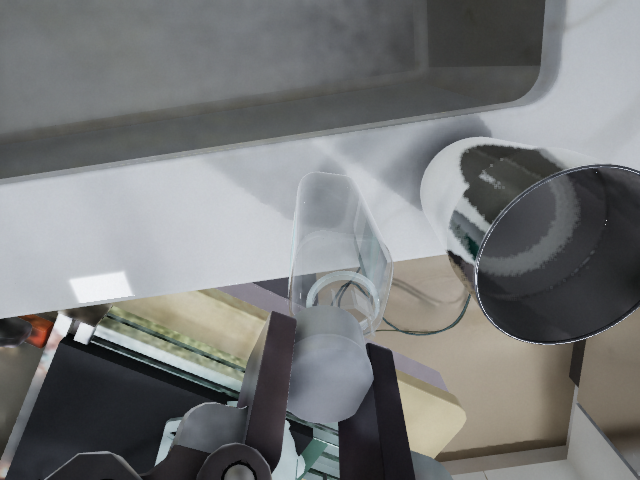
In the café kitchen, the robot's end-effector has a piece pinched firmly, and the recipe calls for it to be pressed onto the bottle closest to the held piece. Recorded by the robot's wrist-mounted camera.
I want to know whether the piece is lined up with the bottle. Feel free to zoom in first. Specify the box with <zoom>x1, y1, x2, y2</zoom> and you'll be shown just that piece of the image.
<zoom>200, 230, 410, 440</zoom>
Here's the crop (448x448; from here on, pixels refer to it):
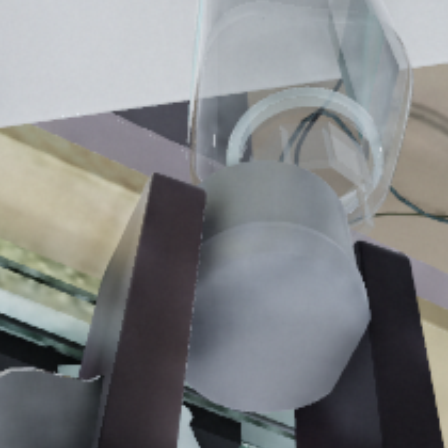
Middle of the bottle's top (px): x=314, y=212
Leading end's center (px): x=261, y=234
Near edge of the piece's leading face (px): x=250, y=159
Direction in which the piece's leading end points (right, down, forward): [-0.05, -0.38, 0.92]
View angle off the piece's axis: 37°

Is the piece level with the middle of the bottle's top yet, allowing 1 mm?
No
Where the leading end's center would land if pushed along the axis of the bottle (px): x=259, y=206
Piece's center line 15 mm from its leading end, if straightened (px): x=267, y=315

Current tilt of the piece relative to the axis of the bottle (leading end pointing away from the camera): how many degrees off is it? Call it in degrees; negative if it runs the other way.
1

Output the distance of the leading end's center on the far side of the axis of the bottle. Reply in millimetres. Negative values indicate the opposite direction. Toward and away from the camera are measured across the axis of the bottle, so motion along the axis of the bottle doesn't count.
-2.2

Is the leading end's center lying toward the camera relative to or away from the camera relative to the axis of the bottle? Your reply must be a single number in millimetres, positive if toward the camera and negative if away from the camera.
2.2
